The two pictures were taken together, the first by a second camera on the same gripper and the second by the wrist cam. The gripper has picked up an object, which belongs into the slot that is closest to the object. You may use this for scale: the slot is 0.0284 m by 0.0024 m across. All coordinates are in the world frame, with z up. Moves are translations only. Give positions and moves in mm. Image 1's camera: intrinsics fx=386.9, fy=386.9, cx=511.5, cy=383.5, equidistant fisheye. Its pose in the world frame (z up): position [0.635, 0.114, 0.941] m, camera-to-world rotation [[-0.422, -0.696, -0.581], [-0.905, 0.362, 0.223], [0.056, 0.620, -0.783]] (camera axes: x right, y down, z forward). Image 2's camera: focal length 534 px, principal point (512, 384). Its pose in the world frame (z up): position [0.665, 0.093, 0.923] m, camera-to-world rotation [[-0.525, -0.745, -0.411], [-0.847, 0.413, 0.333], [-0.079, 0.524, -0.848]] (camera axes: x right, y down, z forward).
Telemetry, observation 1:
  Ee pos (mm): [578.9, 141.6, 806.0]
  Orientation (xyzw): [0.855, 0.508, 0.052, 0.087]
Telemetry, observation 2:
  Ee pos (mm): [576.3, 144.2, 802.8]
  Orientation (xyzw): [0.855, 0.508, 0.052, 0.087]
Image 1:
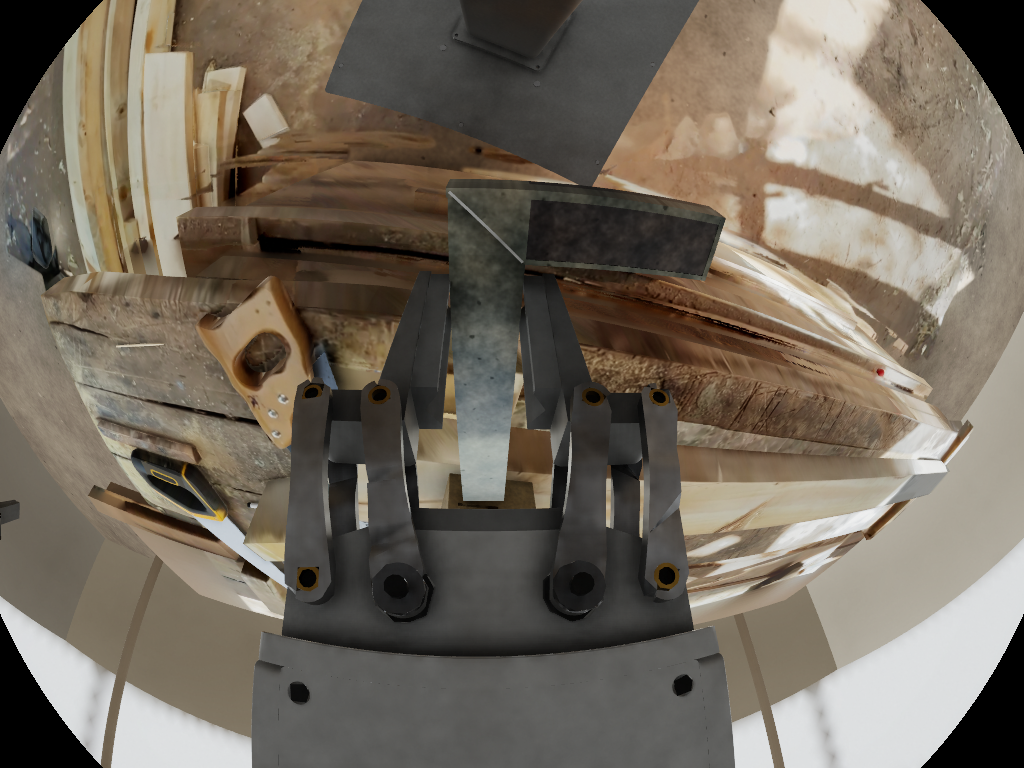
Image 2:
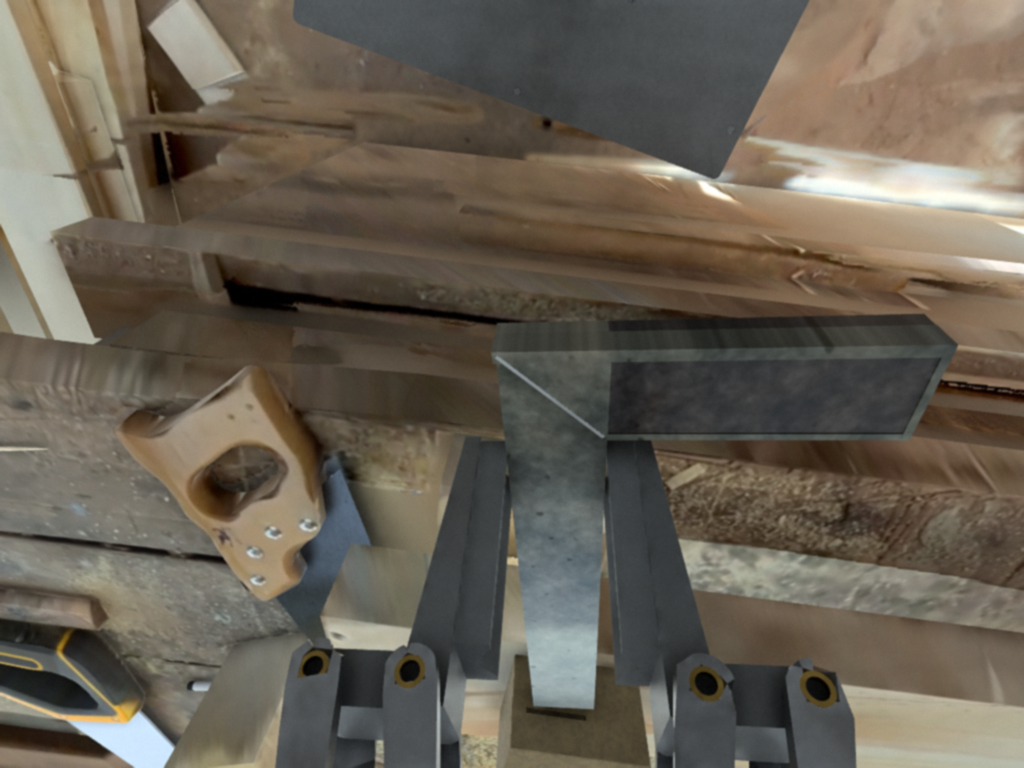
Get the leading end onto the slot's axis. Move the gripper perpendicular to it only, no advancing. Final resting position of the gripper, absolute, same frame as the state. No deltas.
[577.5, 145.6, 802.6]
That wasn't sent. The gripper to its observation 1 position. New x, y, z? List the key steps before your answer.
Now at [576.3, 144.2, 802.8]
Move by [2.6, -2.6, 3.2]
x: 576.3 + 2.6 = 578.9
y: 144.2 - 2.6 = 141.6
z: 802.8 + 3.2 = 806.0
Final answer: [578.9, 141.6, 806.0]
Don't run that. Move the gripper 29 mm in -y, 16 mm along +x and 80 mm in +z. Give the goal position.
[592.3, 115.2, 882.8]
